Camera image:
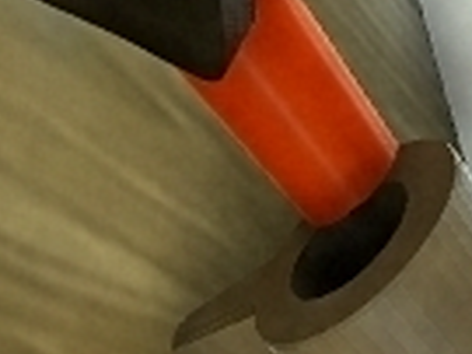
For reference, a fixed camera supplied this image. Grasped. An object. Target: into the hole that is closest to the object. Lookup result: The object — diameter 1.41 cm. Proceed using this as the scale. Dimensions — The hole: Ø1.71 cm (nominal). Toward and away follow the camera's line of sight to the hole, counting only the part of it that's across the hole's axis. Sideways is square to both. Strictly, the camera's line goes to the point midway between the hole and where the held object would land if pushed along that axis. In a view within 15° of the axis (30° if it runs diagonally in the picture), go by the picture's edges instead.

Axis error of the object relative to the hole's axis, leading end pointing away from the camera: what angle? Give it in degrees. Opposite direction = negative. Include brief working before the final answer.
If it were straight, the object would be seen about 70° from end-on
It's seen about 70° from end-on
Its rear end leans 70 - 70 = 0°
So: 0
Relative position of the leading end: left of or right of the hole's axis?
Right
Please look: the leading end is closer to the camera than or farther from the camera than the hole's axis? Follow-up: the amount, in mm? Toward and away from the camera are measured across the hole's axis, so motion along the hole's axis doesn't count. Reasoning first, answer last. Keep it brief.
Leading end at (352, 183), hole at (346, 239)
Gap along the axis ≈ 0.1 mm
Pushed straight in, it lands at (352, 183)
Its miss has a component of 35.1 px farther from the camera
Scale that way ≈ 3.33 px/mm
Offset = 35.1 / 3.33 = 10.5 mm
So: Farther, 10.5 mm
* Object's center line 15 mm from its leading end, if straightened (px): (262, 67)
